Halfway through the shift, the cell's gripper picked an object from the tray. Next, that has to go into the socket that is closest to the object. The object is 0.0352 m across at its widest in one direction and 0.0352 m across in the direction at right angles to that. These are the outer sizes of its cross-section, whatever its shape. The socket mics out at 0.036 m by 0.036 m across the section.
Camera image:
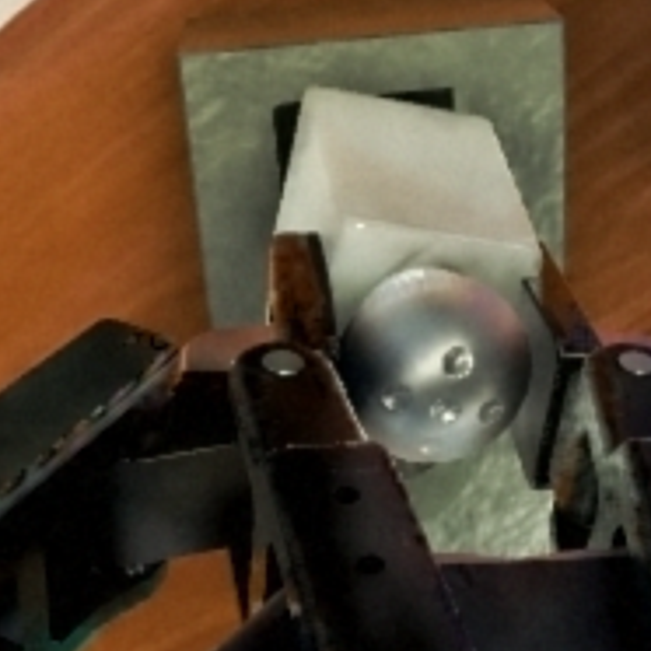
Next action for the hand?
Turn the object 16° counterclockwise, as seen from its back end. Then guide it straight in.
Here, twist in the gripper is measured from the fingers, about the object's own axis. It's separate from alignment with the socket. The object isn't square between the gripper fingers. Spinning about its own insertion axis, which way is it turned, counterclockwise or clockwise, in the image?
clockwise
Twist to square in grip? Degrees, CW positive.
-9°
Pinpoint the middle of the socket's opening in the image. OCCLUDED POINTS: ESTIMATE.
(376, 187)
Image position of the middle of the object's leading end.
(379, 189)
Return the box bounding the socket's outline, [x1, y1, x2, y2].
[271, 85, 473, 282]
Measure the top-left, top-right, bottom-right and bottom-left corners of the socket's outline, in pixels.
(271, 104), (467, 85), (473, 264), (288, 282)
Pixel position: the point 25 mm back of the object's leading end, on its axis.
(395, 241)
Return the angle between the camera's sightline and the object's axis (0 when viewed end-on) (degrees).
21
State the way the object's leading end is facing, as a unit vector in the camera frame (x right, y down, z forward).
[0.03, -0.28, 0.96]
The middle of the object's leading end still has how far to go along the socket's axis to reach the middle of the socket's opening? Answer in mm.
1 mm
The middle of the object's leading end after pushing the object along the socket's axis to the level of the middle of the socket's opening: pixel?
(378, 188)
